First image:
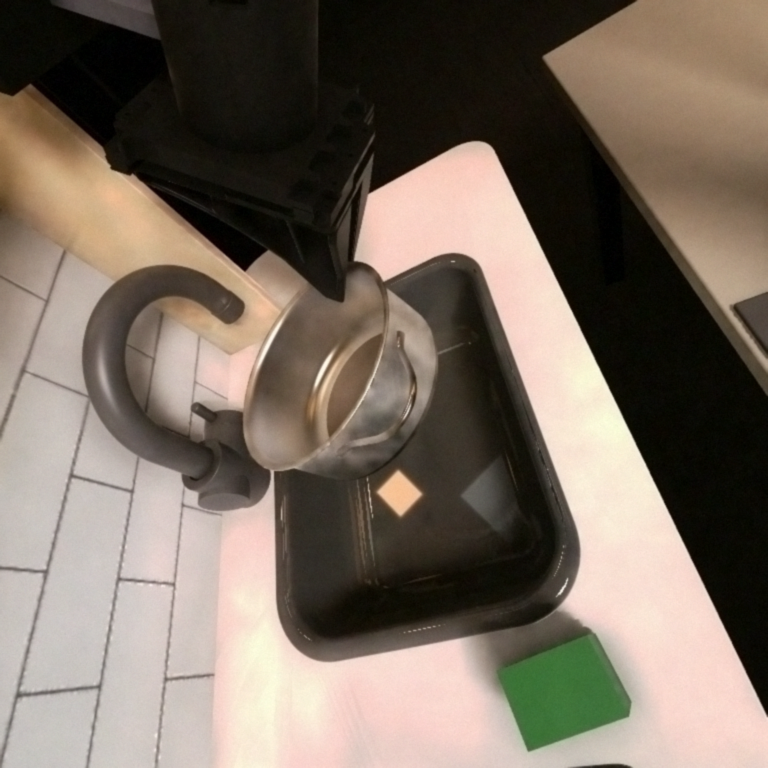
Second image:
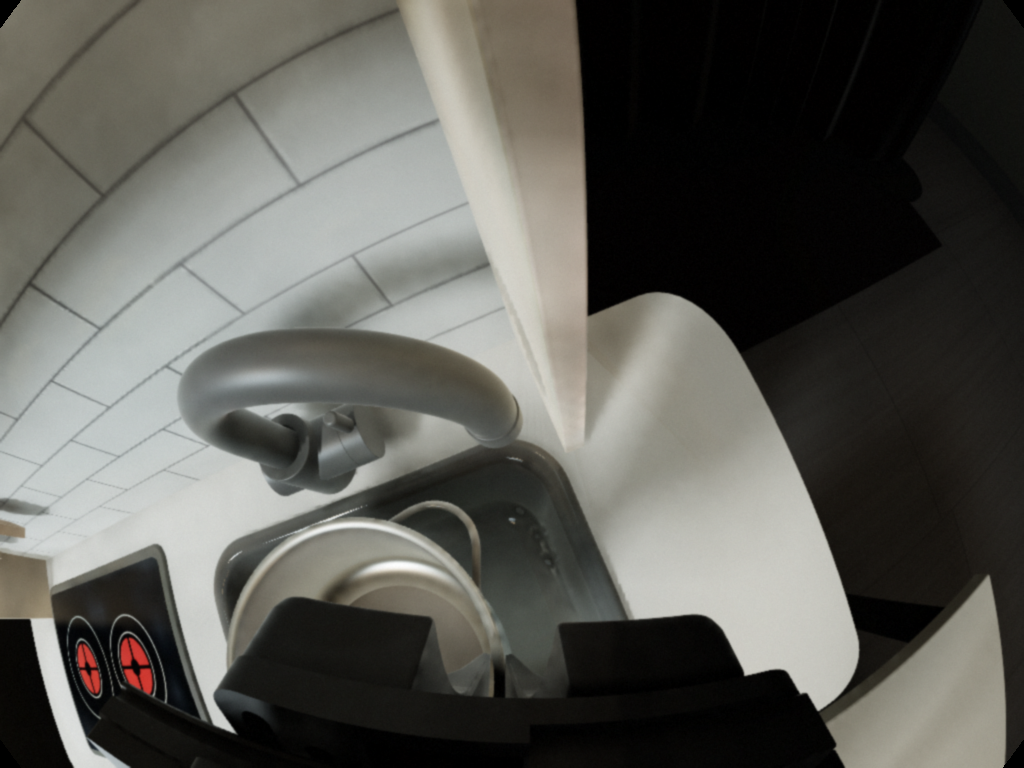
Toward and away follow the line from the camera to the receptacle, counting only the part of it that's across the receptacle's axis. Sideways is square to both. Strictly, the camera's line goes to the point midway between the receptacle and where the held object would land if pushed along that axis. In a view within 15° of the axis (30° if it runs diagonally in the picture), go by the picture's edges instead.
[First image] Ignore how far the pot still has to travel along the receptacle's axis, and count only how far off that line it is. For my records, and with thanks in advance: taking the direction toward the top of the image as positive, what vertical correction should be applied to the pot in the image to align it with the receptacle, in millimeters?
-11.2 mm
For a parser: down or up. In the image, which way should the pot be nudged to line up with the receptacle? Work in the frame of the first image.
down
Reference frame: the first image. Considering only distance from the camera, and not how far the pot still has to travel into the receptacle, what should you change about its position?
Move it closer to the camera
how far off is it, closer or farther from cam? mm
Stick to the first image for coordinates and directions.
farther, 10.1 mm
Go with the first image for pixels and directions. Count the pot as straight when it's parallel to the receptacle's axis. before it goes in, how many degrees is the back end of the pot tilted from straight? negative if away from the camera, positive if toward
-13°
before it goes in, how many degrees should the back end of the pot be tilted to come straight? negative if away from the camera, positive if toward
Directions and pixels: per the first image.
+13°
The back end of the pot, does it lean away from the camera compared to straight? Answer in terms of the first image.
Yes
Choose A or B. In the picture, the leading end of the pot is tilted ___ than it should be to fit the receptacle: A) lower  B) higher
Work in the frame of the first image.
B
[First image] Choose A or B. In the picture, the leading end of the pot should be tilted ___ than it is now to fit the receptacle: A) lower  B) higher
A
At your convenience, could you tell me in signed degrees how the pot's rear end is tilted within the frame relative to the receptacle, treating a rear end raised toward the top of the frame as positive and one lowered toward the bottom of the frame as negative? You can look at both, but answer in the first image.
-10°
